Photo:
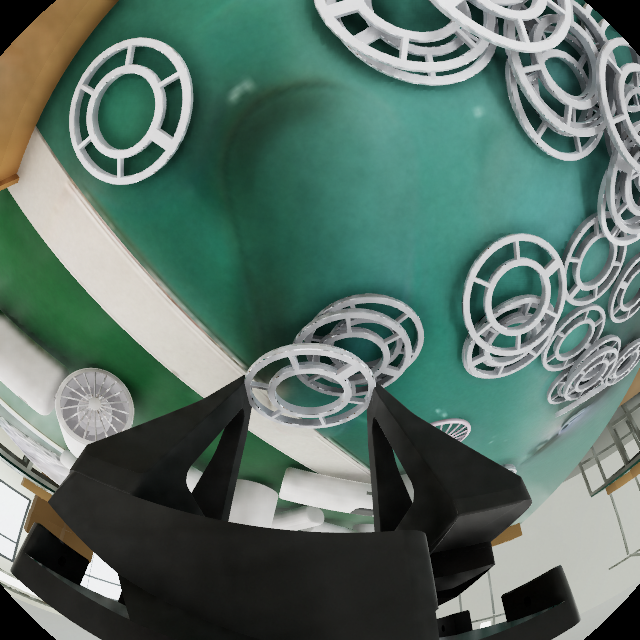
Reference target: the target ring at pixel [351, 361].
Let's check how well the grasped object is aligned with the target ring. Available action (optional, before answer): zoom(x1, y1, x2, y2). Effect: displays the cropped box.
zoom(140, 180, 520, 560)
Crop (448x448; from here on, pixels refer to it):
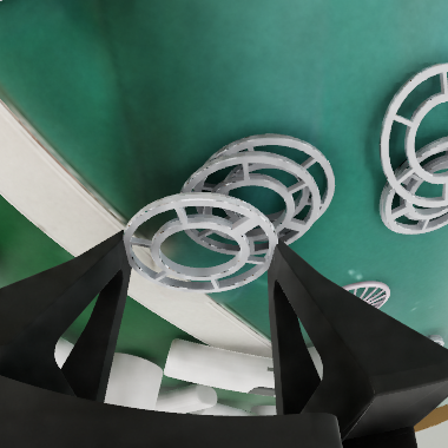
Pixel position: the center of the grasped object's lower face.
(200, 244)
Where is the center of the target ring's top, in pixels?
(249, 213)
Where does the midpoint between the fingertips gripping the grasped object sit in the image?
(200, 249)
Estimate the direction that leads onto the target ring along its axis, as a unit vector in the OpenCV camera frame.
[0.01, -0.63, 0.78]
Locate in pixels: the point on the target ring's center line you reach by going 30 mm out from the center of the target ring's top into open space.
(256, 285)
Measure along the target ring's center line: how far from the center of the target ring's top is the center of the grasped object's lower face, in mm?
12 mm
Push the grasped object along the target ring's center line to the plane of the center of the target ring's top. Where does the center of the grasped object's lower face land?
(201, 218)
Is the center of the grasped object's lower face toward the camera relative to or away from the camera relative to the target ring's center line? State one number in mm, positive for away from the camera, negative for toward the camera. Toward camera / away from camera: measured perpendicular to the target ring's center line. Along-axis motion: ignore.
2
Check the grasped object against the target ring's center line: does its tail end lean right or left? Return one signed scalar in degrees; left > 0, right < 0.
-1
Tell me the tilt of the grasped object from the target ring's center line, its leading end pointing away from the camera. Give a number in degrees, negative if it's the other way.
0
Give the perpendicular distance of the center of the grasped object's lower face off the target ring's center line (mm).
18 mm
